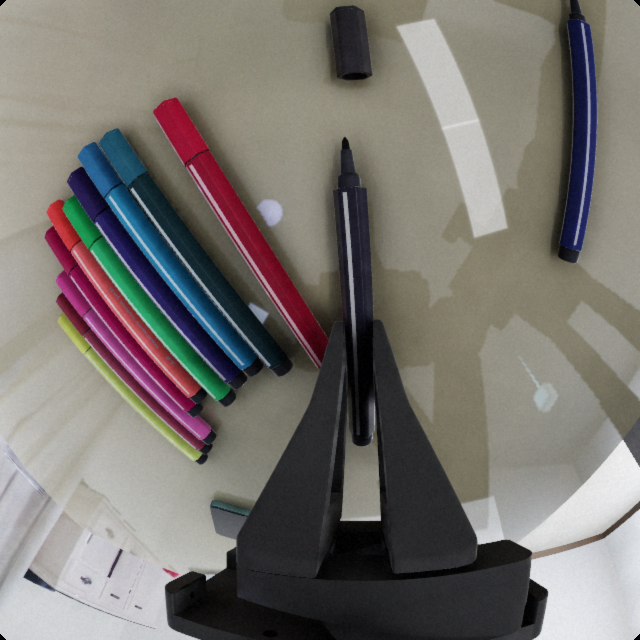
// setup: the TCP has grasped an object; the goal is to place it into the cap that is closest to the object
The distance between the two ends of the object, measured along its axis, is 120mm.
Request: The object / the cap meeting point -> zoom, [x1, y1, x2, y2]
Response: [240, 20, 430, 210]
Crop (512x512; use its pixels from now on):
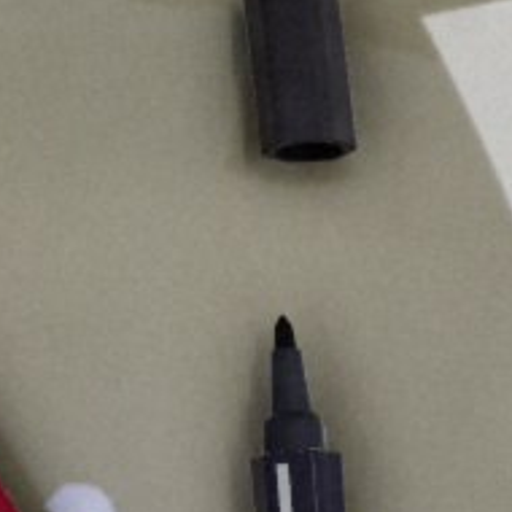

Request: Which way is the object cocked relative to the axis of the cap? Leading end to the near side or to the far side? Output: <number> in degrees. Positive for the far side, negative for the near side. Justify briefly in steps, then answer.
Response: If it were straight, the object would be seen about 84° from end-on
It's seen about 77° from end-on
Its back end leans 84 - 77 = 7° to the near side, so its leading end points to the far side
Answer: 7
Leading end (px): (282, 315)
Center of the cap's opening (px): (309, 151)
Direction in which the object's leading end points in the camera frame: [-0.09, -0.93, -0.34]
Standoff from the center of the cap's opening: 21.3 mm
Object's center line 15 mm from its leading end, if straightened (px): (291, 433)
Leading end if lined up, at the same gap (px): (324, 313)
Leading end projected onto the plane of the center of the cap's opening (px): (266, 153)
